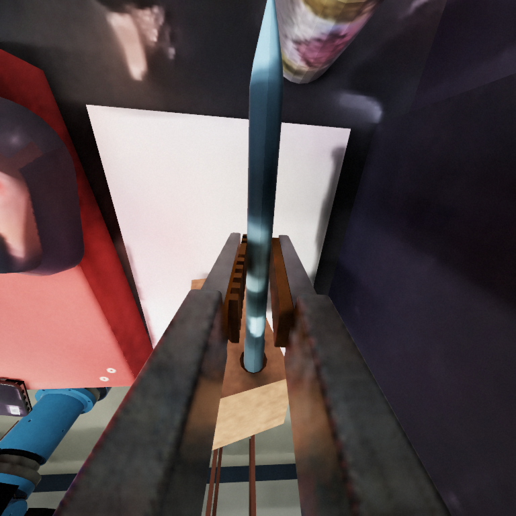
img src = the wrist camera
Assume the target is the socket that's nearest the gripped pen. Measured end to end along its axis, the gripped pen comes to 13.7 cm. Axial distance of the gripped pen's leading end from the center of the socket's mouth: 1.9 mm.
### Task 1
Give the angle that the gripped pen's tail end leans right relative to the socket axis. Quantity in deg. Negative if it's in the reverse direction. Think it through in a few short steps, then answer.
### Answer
Leading end at (253, 364)
50 mm back along its center line: (256, 292)
If it were straight, that would be at (257, 293)
The difference has a component of 0.7 px left
At about 2.21 px/mm, that's 0.7 / 2.21 = 0.3 mm
Its tail end leans asin(0.3 / 50) = 0° that way
Final answer: 0
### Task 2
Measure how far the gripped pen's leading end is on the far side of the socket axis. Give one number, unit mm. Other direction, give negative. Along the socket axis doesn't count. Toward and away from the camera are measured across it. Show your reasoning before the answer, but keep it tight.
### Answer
Leading end at (253, 364), socket at (253, 359)
Gap along the axis ≈ 1.9 mm
Pushed straight in, it lands at (253, 366)
Its miss has a component of 7.0 px closer to the camera
Scale that way ≈ 1.65 px/mm
Offset = 7.0 / 1.65 = 4.2 mm
Final answer: -4.2
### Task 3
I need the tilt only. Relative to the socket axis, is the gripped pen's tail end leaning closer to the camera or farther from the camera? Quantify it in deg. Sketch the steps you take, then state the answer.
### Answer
If it were straight, the gripped pen would be seen about 33° from end-on
It's seen about 34° from end-on
Its tail end leans 34 - 33 = 1° farther from the camera, so its leading end points closer to the camera
Final answer: Farther, 1 degree
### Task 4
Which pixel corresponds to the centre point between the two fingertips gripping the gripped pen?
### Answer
(258, 251)
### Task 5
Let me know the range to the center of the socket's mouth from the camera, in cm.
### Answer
12.1 cm
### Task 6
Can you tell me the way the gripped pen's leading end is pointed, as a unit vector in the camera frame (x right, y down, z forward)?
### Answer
[-0.04, 0.91, 0.42]
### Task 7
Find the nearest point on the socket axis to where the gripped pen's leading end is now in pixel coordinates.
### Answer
(253, 357)
